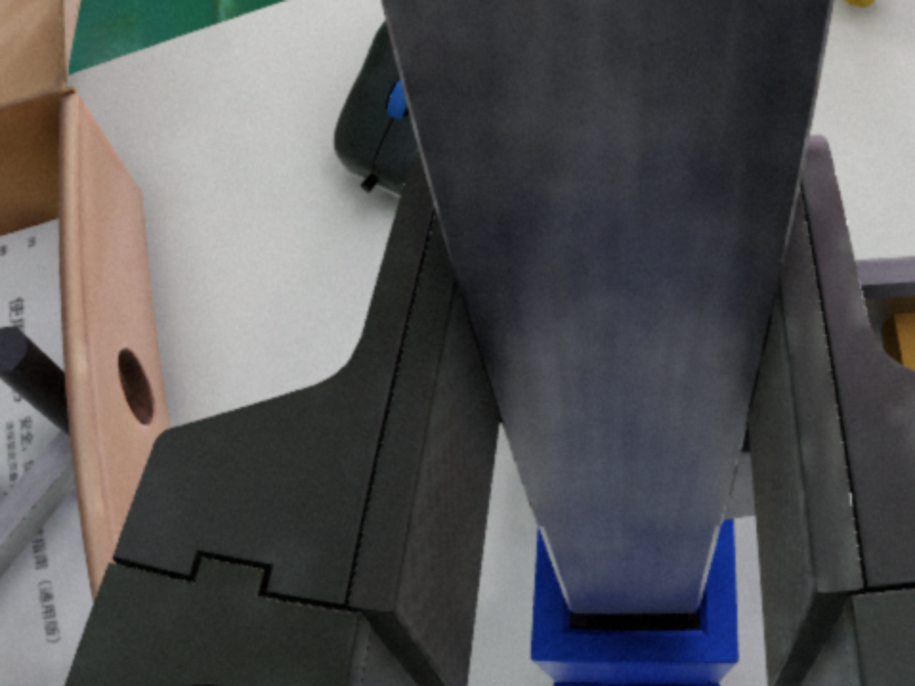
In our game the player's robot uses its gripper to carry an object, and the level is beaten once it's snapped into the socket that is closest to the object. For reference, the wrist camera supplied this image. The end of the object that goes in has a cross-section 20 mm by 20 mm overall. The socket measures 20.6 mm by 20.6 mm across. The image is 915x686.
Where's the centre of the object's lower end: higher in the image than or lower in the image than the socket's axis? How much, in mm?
2.0 mm higher

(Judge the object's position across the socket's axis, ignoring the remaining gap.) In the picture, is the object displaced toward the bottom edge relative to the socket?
No

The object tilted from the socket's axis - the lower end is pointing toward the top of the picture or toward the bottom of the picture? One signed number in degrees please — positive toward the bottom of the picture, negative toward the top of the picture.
2

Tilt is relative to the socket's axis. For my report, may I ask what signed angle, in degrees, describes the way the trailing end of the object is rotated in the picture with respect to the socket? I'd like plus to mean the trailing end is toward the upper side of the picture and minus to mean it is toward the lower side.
+2°

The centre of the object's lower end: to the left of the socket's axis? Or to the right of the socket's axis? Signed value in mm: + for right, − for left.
-0.3

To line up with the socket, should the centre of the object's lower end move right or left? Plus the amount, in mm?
0.3 mm right
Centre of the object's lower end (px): [633, 556]
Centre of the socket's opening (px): [635, 570]
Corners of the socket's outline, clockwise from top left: [571, 508], [701, 509], [703, 631], [565, 630]
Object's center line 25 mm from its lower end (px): [631, 511]
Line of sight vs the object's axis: 15 degrees

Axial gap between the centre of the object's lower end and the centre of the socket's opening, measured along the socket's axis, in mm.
Hard to tell from nearly end-on: roughly 0 to 7 mm. A look from the side would settle it.
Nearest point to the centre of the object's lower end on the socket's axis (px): [635, 568]
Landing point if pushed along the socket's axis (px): [633, 558]
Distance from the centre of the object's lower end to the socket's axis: 2.0 mm
